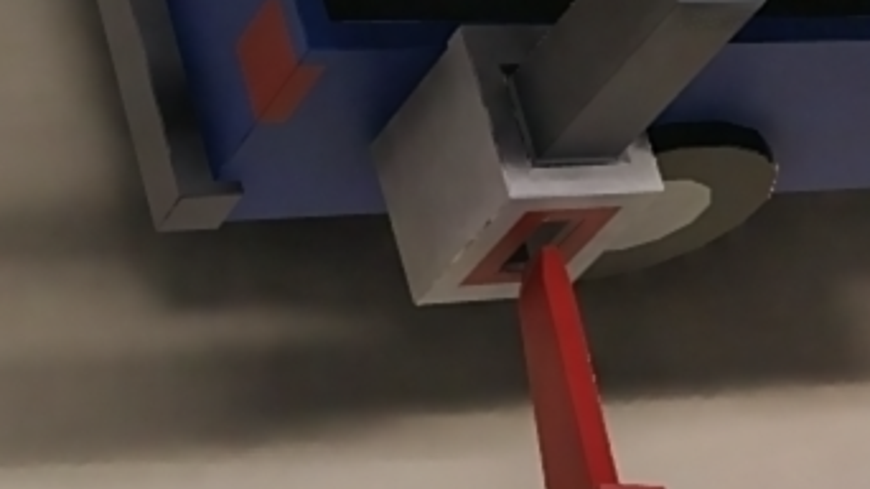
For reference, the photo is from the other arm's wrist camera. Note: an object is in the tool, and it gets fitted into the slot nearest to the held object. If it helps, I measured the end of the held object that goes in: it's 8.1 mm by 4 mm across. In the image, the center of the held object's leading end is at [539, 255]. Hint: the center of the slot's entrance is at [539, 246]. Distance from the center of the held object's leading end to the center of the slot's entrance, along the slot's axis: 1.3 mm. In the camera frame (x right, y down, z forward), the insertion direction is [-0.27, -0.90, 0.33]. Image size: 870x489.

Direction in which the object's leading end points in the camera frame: [-0.16, -0.90, 0.41]
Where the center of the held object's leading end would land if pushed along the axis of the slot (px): [536, 246]
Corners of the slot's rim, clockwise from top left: [545, 222], [580, 221], [534, 269], [499, 270]
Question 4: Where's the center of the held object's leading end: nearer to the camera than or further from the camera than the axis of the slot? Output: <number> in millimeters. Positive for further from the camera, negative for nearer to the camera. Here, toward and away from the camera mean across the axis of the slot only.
-0.2
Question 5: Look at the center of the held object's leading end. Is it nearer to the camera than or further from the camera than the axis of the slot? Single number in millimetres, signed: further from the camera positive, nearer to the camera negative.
-0.2
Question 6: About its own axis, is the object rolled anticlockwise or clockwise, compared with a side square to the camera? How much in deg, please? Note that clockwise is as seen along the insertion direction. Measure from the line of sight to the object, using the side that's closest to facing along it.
29° clockwise
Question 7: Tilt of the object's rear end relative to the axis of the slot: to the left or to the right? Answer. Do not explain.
Left
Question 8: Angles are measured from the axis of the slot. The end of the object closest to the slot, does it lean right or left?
It leans right.
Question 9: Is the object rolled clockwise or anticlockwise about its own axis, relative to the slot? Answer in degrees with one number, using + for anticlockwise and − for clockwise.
0
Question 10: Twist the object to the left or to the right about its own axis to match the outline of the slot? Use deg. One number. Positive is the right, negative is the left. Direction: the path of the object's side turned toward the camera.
0
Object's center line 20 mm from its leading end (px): [561, 400]
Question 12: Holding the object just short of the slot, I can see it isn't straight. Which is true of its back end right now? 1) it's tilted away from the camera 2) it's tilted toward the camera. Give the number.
2
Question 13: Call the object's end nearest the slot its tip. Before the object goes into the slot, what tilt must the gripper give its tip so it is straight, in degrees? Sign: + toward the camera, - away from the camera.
+4°
